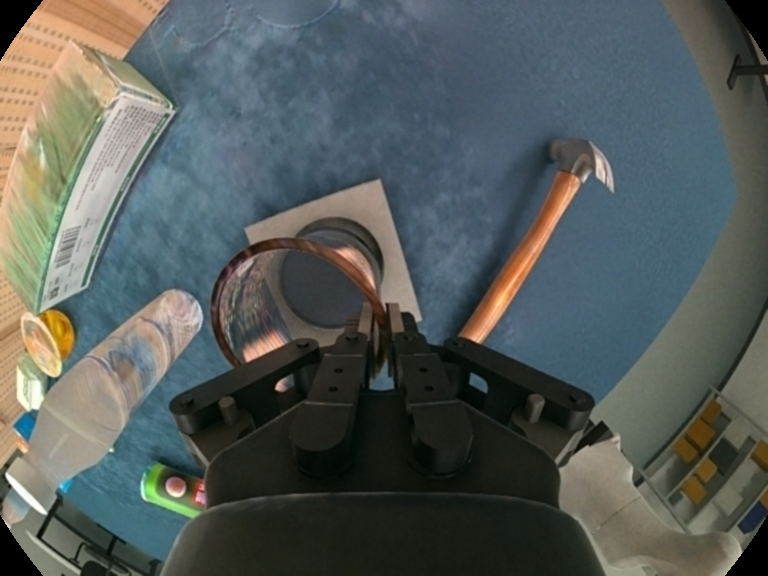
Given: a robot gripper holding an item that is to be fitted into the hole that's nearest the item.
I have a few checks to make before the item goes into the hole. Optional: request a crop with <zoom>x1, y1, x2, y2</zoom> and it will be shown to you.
<zoom>190, 180, 430, 420</zoom>
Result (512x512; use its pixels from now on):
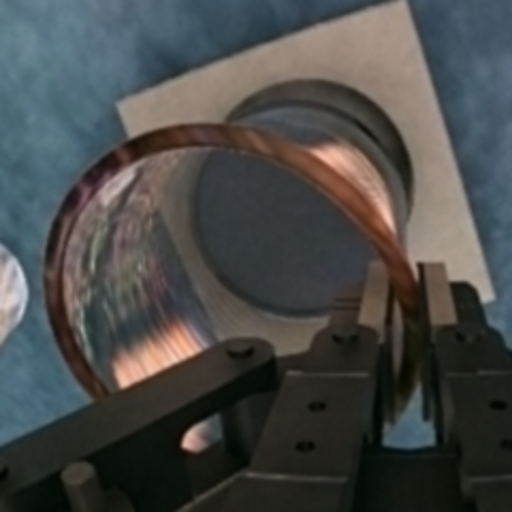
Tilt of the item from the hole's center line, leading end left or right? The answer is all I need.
right
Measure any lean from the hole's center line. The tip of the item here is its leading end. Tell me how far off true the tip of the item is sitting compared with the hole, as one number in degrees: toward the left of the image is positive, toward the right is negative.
-8°
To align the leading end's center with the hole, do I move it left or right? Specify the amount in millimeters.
right, 3 mm
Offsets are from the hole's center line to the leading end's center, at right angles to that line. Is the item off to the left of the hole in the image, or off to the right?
It's off to the left.
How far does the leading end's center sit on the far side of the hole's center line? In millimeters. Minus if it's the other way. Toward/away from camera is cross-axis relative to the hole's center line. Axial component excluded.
5
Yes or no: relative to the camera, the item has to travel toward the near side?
Yes
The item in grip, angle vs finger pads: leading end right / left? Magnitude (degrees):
right, 2 degrees
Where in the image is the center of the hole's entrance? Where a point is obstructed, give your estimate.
(308, 188)
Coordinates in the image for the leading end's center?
(296, 212)
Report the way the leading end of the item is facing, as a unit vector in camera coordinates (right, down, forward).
[0.02, -0.29, 0.96]
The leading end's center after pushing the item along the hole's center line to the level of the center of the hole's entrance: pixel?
(298, 200)
